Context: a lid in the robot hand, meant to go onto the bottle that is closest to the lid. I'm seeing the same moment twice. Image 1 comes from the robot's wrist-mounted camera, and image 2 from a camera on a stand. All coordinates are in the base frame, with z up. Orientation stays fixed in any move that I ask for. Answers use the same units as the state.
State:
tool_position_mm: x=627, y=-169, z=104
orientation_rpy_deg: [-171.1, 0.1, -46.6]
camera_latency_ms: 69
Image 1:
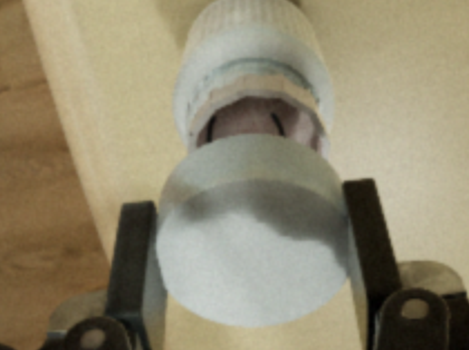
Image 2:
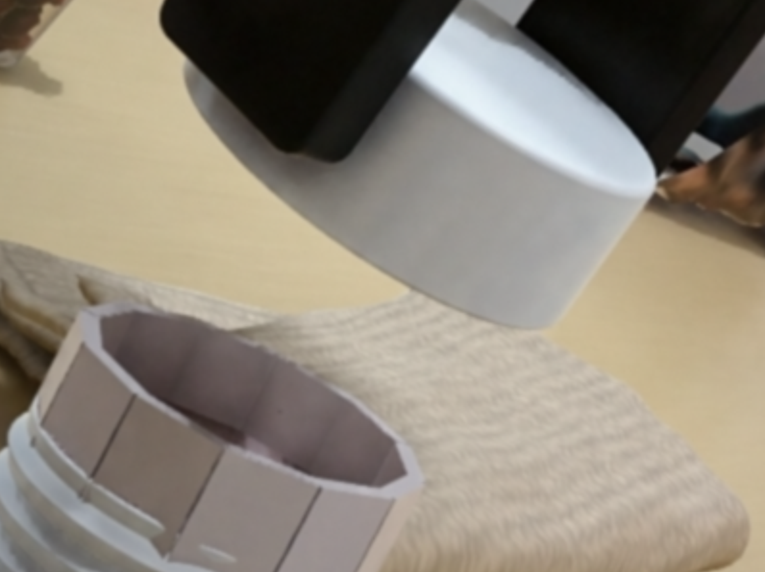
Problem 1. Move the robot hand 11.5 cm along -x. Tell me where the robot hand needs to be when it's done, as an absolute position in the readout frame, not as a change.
x=512, y=-169, z=104
